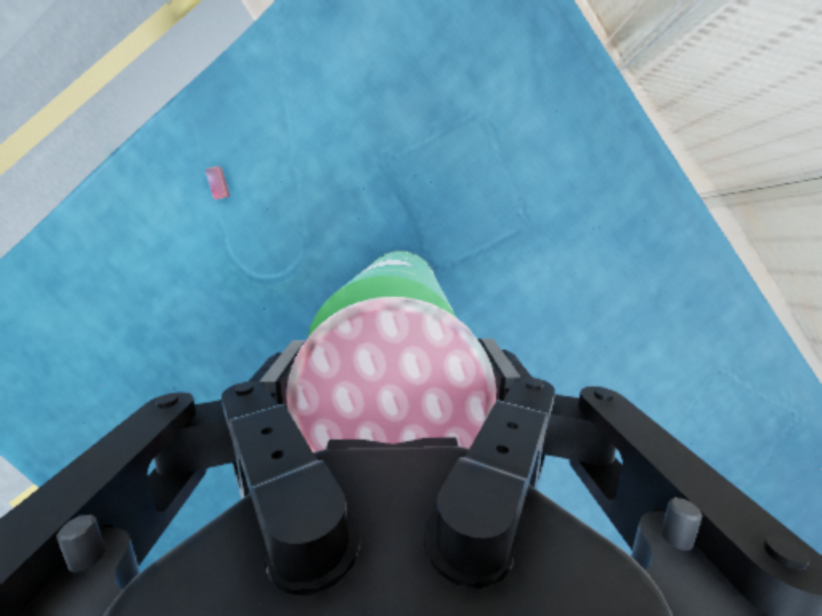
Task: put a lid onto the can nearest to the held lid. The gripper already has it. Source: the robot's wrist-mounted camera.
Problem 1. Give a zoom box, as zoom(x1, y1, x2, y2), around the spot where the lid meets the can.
zoom(220, 170, 590, 540)
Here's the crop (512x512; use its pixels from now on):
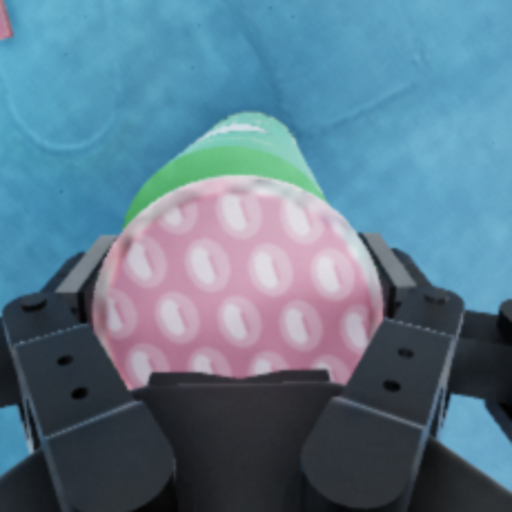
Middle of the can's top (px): [230, 255]
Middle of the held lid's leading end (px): [240, 314]
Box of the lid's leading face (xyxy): [97, 175, 379, 441]
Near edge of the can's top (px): [244, 145]
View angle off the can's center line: 17°
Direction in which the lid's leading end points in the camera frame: [-0.04, -0.16, 0.99]
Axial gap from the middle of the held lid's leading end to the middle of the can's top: 32.2 mm
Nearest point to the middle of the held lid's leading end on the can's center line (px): [223, 294]
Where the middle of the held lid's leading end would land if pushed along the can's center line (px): [243, 271]

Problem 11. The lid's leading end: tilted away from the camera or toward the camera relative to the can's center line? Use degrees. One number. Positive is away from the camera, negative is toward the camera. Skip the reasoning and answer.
1

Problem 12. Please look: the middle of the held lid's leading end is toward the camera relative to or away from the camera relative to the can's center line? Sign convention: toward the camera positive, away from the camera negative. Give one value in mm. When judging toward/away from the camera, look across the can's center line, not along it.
-4.7

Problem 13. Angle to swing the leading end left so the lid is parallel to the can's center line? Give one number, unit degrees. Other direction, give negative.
-2
